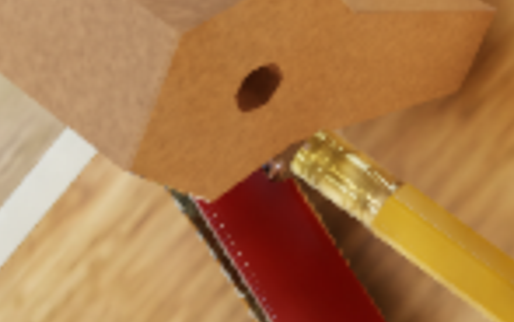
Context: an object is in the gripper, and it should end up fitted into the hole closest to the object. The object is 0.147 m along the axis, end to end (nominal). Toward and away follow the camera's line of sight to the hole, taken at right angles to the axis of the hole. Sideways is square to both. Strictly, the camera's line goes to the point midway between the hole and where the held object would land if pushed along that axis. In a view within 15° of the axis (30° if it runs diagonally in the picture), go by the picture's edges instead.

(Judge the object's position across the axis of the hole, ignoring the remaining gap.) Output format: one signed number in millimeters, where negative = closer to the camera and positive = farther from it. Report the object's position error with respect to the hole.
-6
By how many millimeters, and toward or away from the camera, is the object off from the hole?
6 mm toward the camera.
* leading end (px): [311, 149]
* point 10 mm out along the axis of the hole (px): [309, 123]
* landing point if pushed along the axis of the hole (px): [225, 87]
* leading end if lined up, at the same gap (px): [341, 146]
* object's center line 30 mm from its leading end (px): [491, 281]
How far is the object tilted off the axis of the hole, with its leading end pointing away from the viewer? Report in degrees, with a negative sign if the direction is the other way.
-6
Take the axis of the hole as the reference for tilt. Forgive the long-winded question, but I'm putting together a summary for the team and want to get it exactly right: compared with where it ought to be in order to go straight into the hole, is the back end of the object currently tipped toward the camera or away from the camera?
Away
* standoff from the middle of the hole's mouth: 16 mm
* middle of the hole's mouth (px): [259, 87]
